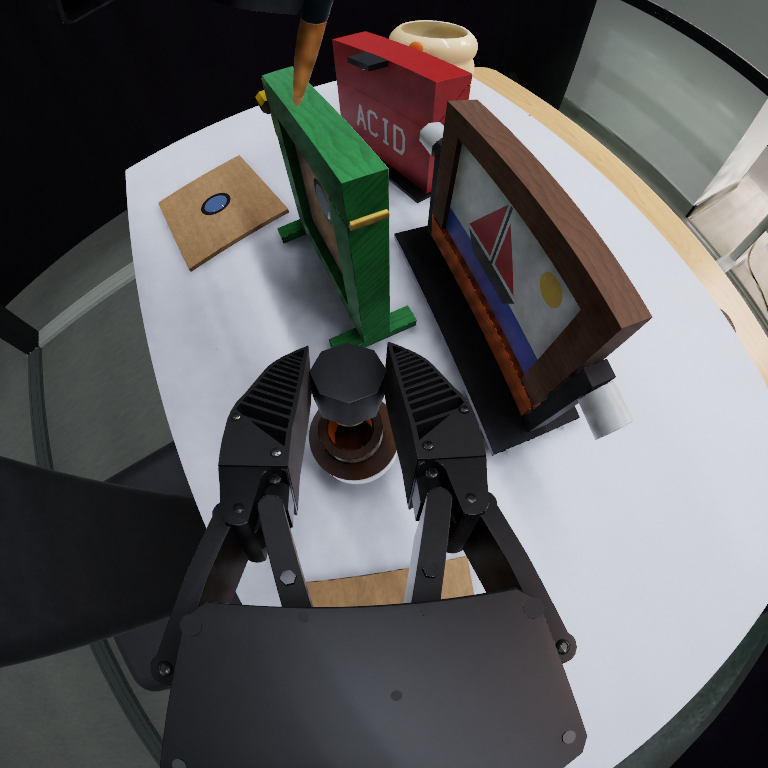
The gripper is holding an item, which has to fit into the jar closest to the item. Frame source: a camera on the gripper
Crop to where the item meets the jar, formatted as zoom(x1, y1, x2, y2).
zoom(290, 370, 410, 490)
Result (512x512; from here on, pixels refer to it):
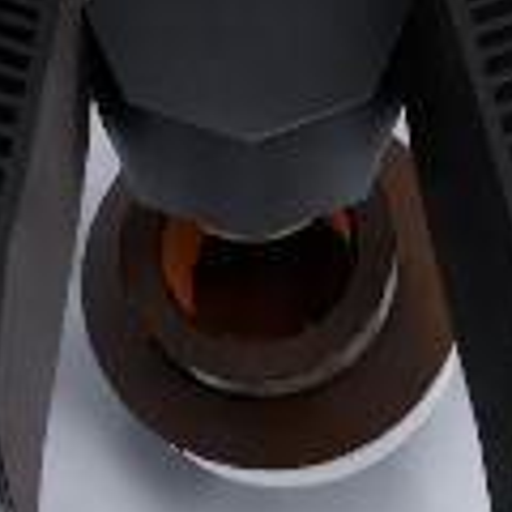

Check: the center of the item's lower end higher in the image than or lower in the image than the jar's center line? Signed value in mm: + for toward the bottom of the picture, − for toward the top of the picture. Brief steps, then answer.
Leading end at (252, 168), jar at (255, 244)
Gap along the axis ≈ 19.8 mm
Pushed straight in, it lands at (269, 212)
Its miss has a component of 32.1 px toward the top of the picture
Scale that way ≈ 7.93 px/mm
Offset = 32.1 / 7.93 = 4.0 mm
=> -4.0

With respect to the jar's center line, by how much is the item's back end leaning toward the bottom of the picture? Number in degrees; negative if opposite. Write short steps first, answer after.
Leading end at (252, 168)
20 mm back along its center line: (248, 59)
If it were straight, that would be at (231, 112)
The difference has a component of 56.0 px toward the top of the picture
At about 9.48 px/mm, that's 56.0 / 9.48 = 5.9 mm
Its back end leans asin(5.9 / 20) = 17° that way, so its leading end points toward the bottom of the picture
=> -17

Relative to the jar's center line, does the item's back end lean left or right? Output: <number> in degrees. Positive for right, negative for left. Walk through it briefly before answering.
Leading end at (252, 168)
20 mm back along its center line: (248, 59)
If it were straight, that would be at (231, 112)
The difference has a component of 14.7 px right
At about 9.92 px/mm, that's 14.7 / 9.92 = 1.5 mm
Its back end leans asin(1.5 / 20) = 4° that way, so its leading end points left
=> 4
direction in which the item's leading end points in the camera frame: [-0.06, 0.60, 0.80]
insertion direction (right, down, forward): [0.02, 0.34, 0.94]
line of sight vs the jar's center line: 15°
